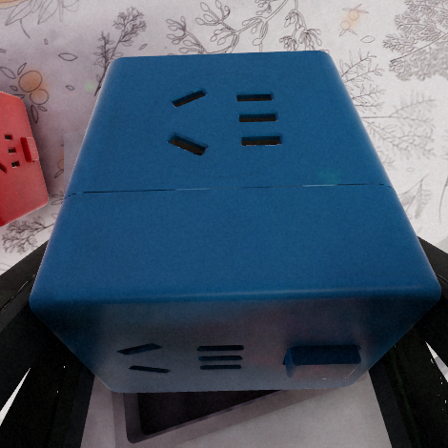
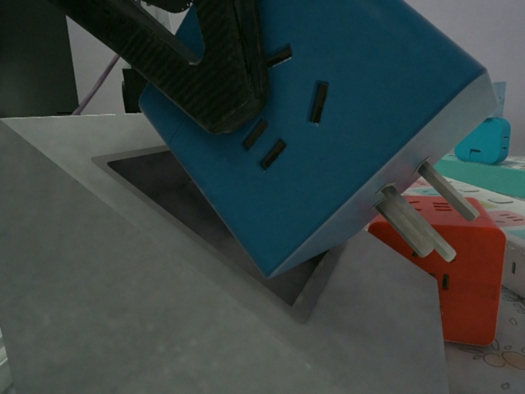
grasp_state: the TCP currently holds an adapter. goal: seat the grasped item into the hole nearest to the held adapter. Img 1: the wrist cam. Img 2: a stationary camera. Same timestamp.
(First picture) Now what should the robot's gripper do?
Swing the adapter's back end 10° down in the image, pivoting on its leading end. Roll it 13° counterclockwise, as seen from its back end. Shift the adapter 3.5 mm left. Then slide it straight in.
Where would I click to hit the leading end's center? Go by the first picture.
[225, 270]
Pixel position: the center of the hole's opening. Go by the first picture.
[215, 282]
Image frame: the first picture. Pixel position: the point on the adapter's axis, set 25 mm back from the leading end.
[225, 227]
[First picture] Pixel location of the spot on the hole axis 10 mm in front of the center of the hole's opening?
[214, 274]
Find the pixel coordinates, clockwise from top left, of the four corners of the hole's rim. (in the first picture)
[108, 215], [274, 172], [355, 368], [127, 446]
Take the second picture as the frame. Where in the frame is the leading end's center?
[256, 181]
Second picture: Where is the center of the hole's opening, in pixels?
[245, 202]
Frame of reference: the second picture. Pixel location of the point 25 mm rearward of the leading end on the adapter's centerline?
[307, 120]
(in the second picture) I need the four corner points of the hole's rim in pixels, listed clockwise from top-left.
[103, 162], [217, 141], [343, 230], [296, 310]
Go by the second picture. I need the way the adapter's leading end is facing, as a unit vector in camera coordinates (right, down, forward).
[-0.59, 0.67, 0.46]
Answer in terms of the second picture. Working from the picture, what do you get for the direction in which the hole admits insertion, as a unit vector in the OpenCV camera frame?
[-0.48, 0.79, 0.39]
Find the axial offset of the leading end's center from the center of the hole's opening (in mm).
9.5
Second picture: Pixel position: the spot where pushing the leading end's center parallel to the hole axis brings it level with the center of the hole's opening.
[241, 205]
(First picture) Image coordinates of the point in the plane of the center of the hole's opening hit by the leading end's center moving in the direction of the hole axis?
[226, 277]
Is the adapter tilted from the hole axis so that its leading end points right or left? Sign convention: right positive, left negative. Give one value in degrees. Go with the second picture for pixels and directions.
-9
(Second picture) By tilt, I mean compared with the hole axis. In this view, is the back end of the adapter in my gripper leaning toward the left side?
No
